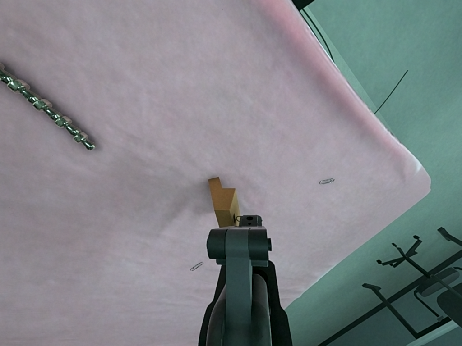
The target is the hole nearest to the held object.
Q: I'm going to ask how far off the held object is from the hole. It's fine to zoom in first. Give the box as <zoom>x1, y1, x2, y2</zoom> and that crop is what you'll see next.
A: <zoom>180, 160, 280, 260</zoom>
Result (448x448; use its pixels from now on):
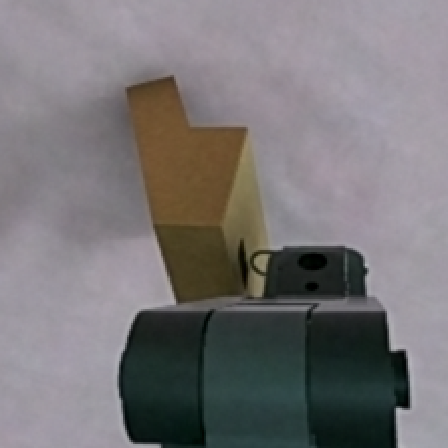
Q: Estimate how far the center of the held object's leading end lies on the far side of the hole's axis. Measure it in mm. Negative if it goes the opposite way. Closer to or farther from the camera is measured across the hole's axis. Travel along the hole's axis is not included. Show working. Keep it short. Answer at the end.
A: Leading end at (250, 263), hole at (243, 263)
Gap along the axis ≈ 1.1 mm
Pushed straight in, it lands at (245, 262)
Its miss has a component of 2.0 px away from the camera
Scale that way ≈ 0.91 px/mm
Offset = 2.0 / 0.91 = 2.2 mm
=> +2.2
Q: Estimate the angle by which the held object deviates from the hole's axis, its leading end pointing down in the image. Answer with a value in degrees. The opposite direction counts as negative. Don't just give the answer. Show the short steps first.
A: Leading end at (250, 263)
20 mm back along its center line: (332, 267)
If it were straight, that would be at (332, 266)
The difference has a component of 1.0 px down in the image
At about 4.39 px/mm, that's 1.0 / 4.39 = 0.2 mm
Its back end leans asin(0.2 / 20) = 1° that way, so its leading end points up in the image
=> -1
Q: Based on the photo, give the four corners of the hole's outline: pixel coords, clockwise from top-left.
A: (242, 234), (249, 272), (245, 292), (237, 254)
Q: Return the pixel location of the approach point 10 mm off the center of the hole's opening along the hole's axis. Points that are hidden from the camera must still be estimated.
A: (284, 265)
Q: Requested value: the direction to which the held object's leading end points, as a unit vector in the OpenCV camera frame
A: [-0.97, 0.03, 0.25]
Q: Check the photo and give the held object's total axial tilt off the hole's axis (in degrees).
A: 1
